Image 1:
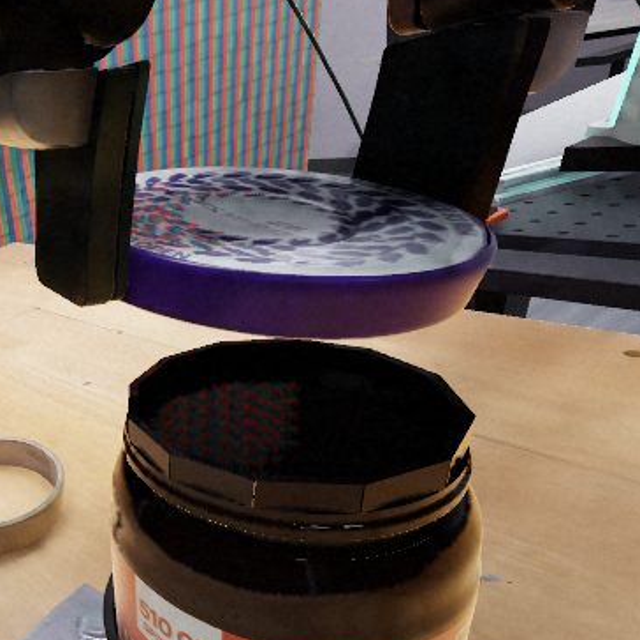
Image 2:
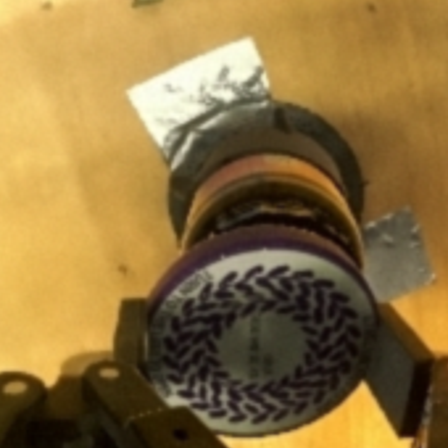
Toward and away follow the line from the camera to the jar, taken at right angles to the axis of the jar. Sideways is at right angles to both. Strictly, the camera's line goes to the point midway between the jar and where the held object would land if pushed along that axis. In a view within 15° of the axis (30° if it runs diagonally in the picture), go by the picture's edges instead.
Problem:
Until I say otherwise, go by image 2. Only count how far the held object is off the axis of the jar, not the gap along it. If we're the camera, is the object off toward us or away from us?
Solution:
toward us

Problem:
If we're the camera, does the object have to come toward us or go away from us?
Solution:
away from us

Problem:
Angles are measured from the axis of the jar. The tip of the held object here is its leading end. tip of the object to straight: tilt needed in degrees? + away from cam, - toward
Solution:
+10°

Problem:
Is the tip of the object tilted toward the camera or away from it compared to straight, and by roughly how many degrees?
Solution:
Toward the camera, 10°

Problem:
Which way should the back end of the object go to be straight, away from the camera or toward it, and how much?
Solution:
Toward the camera, 10 degrees.

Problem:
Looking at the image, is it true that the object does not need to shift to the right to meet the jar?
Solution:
No

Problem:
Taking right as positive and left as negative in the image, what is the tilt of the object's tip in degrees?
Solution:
-7°

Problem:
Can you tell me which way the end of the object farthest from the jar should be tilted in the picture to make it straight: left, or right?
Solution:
Left

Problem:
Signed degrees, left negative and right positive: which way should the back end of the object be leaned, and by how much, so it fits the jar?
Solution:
-7°
